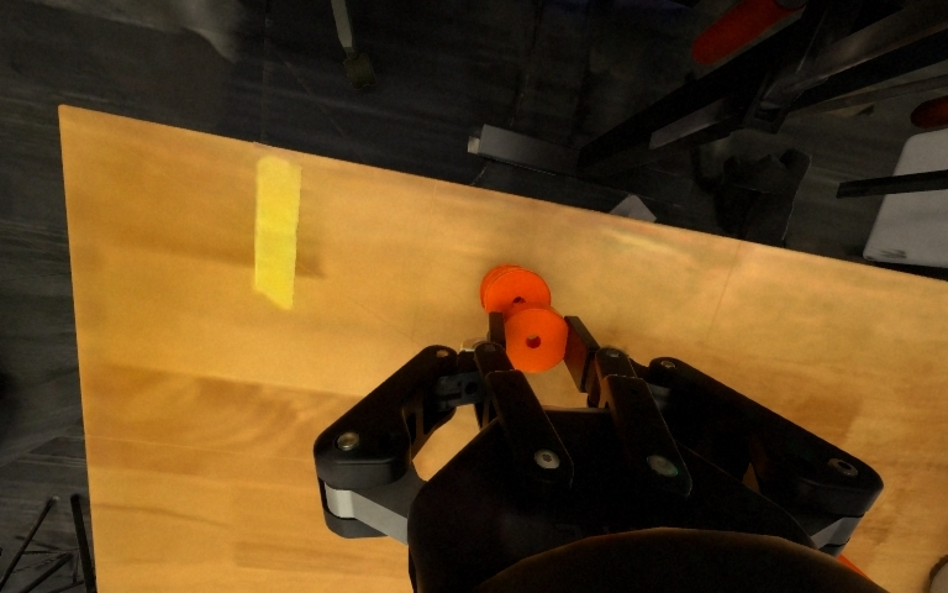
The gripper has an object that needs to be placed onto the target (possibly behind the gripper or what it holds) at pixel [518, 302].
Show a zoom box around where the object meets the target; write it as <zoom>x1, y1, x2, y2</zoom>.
<zoom>440, 200, 650, 410</zoom>
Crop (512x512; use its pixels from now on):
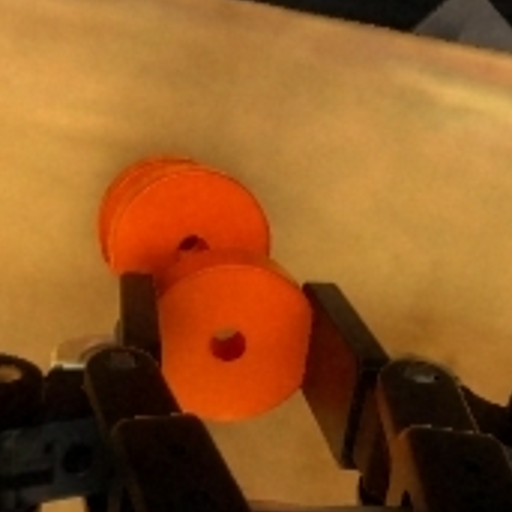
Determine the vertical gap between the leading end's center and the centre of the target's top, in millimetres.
10.4
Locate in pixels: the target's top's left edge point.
(111,251)
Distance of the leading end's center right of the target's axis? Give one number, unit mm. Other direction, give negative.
5.2
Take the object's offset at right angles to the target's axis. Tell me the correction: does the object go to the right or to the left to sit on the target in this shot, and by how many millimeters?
To the left, 5.2 millimeters
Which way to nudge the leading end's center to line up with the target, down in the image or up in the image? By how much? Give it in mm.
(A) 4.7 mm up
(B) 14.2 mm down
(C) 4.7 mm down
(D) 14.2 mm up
D
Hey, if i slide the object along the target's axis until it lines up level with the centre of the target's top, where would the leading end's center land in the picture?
(212,309)
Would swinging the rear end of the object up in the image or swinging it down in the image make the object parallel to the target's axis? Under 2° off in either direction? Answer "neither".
Up
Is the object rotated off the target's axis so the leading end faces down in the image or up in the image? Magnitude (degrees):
8° up
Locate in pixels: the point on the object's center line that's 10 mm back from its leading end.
(229,345)
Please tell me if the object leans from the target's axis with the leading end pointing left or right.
Right
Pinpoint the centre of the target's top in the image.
(192,249)
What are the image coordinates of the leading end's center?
(223,324)
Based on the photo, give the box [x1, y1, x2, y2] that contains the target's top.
[112, 169, 272, 326]
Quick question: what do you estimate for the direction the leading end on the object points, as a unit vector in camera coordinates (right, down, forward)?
[0.03, -0.35, 0.94]
